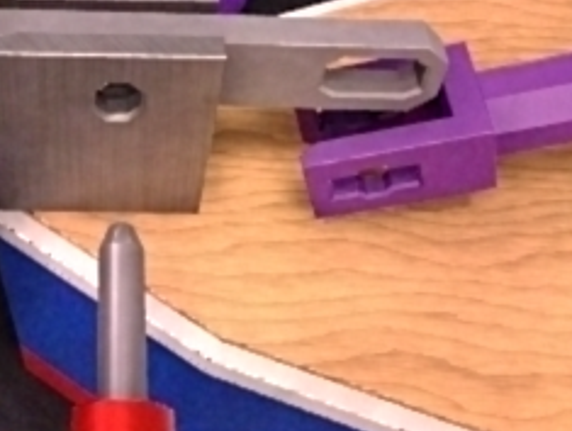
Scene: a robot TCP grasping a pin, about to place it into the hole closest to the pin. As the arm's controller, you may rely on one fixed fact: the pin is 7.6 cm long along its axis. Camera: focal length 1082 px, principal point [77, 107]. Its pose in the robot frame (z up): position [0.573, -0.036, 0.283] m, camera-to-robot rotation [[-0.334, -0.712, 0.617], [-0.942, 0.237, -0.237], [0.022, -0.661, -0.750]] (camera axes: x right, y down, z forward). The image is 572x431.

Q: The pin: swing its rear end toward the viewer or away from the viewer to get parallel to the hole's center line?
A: Toward

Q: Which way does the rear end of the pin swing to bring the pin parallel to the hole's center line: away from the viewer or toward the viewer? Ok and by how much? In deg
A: 9° toward

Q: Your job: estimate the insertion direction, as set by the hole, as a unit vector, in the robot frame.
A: [0.94, -0.34, 0.01]

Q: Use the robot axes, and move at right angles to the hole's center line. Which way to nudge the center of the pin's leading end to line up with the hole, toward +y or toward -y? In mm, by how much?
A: 0 mm

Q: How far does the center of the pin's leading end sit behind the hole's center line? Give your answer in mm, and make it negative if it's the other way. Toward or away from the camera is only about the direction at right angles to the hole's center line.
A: -3

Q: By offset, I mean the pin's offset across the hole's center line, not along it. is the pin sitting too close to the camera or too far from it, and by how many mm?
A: too close to the camera, 3 mm

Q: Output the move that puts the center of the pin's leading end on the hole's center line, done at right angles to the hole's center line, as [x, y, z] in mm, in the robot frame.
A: [-0.1, -0.2, -3.0]

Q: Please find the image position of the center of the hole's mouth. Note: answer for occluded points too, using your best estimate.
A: [118, 101]

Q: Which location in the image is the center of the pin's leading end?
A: [121, 226]

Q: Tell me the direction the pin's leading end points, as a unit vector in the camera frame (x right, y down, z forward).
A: [0.02, -0.85, 0.53]

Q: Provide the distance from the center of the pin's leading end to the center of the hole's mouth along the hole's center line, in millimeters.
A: 32

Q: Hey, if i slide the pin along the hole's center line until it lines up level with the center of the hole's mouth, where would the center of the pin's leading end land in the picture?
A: [118, 91]

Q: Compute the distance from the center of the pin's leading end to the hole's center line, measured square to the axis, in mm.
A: 3
